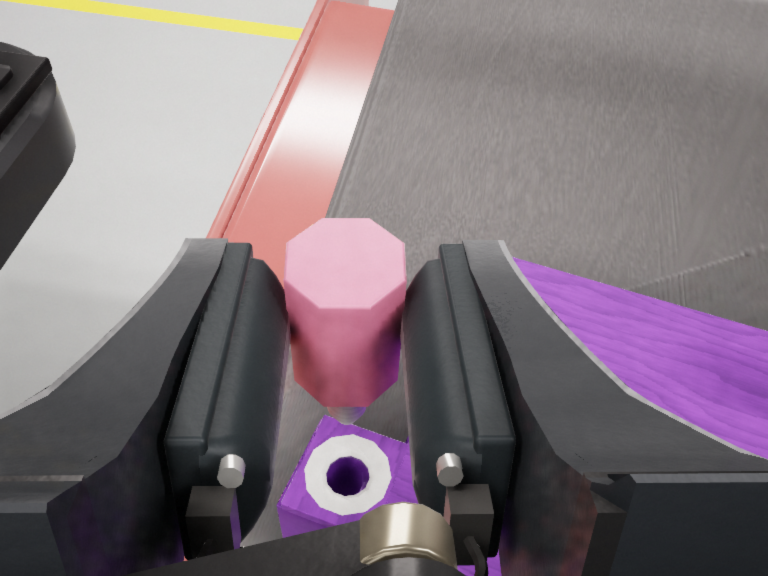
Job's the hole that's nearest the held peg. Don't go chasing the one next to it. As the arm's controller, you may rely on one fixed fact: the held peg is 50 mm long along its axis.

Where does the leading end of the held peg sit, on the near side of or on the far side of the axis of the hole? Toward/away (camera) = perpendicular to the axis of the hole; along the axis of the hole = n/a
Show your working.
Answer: Lower end at (346, 416), hole at (347, 473)
Gap along the axis ≈ 18.4 mm
Pushed straight in, it lands at (347, 457)
Its miss has a component of 16.1 px to the far side
Scale that way ≈ 4.08 px/mm
Offset = 16.1 / 4.08 = 3.9 mm
Final answer: Far side
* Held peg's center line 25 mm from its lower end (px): (346, 348)
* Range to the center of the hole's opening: 17.4 cm
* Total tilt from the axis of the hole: 1 degree
